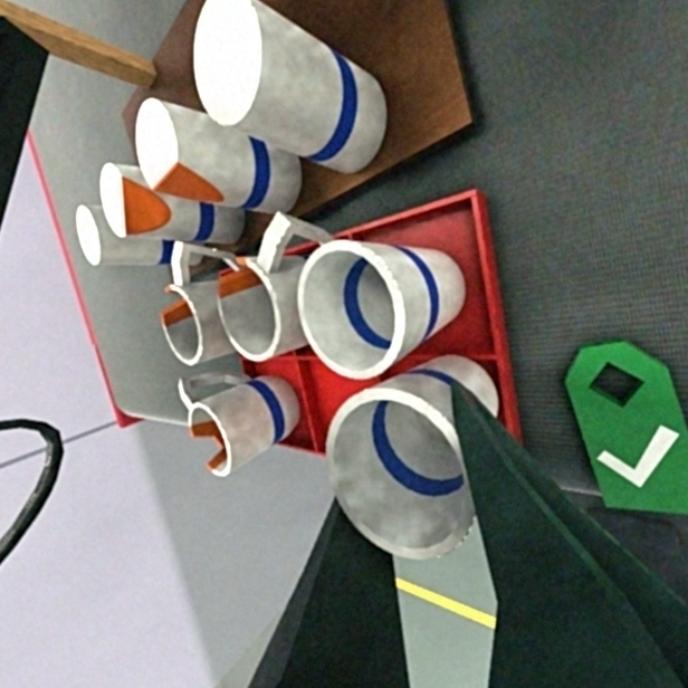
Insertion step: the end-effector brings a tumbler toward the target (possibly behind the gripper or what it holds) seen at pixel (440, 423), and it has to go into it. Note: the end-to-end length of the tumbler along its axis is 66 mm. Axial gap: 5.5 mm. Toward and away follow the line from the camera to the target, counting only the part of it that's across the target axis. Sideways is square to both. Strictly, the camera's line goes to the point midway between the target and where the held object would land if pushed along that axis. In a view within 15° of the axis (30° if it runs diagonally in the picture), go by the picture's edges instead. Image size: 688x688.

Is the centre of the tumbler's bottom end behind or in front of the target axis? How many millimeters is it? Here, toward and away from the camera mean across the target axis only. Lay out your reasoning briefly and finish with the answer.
Leading end at x=454, y=397, target at x=440, y=423
Gap along the axis ≈ 5.5 mm
Pushed straight in, it lands at x=458, y=392
Its miss has a component of 34.9 px toward the viewer
Scale that way ≈ 1.46 px/mm
Offset = 34.9 / 1.46 = 23.9 mm
Answer: in front, 23.9 mm
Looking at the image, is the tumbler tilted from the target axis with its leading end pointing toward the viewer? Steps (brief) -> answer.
If it were straight, the tumbler would be seen about 36° from end-on
It's seen about 26° from end-on
Its tail end leans 36 - 26 = 10° toward the viewer, so its leading end points away from the viewer
Answer: no
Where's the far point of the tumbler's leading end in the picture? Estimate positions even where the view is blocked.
x=430, y=426
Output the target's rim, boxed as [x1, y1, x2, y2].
[376, 359, 518, 501]
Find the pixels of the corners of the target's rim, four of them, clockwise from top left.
x=376, y=359, x=496, y=359, x=518, y=501, x=398, y=471
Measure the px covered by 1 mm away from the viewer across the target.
1.4
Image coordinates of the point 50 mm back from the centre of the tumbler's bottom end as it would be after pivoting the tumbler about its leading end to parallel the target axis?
x=401, y=459
